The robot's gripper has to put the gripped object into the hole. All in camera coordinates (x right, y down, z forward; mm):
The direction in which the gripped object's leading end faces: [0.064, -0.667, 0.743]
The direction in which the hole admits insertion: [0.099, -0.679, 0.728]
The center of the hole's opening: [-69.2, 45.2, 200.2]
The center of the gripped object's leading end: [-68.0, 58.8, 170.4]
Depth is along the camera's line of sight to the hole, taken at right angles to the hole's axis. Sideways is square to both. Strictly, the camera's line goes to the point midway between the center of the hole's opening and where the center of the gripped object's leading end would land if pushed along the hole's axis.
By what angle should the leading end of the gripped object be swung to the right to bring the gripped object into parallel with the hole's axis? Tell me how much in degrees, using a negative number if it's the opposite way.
1
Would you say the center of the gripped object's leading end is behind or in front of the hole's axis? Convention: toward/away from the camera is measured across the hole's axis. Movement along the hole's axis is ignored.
in front
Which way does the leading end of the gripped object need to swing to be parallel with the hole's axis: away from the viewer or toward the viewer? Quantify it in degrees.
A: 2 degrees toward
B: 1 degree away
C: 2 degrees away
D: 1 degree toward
A
